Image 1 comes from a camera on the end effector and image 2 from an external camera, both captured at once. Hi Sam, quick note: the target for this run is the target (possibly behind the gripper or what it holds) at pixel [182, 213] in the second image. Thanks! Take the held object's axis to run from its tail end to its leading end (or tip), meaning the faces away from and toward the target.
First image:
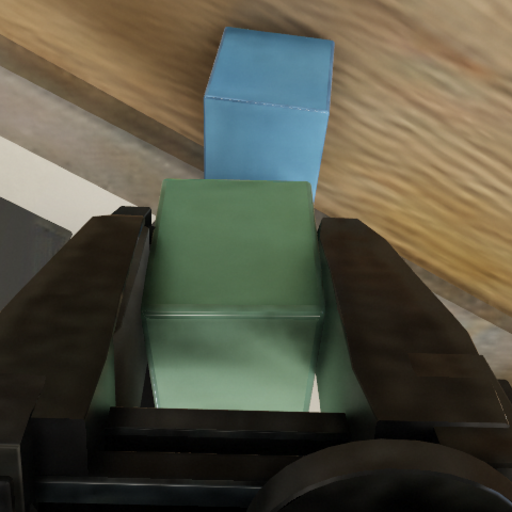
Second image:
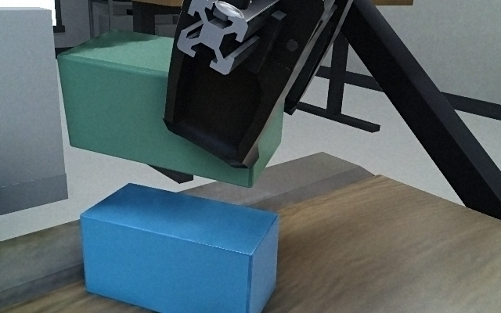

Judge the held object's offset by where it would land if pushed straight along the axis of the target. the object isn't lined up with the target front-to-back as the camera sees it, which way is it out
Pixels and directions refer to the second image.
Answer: back, away from the camera
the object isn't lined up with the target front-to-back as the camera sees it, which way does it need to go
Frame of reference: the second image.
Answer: forward, toward the camera
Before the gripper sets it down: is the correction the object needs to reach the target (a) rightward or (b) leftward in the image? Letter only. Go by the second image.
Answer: a
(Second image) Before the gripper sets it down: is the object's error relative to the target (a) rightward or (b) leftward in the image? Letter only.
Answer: b
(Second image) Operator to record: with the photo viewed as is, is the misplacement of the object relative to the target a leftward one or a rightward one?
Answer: Leftward
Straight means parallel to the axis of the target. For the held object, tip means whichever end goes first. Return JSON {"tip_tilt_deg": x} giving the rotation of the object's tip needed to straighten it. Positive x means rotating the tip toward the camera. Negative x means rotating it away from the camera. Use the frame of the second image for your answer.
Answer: {"tip_tilt_deg": 10}
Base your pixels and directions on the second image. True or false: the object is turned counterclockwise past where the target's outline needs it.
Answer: True
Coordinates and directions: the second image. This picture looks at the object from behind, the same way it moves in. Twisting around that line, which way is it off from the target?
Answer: Counterclockwise.
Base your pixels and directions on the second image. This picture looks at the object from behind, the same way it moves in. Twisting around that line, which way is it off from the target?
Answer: Counterclockwise.
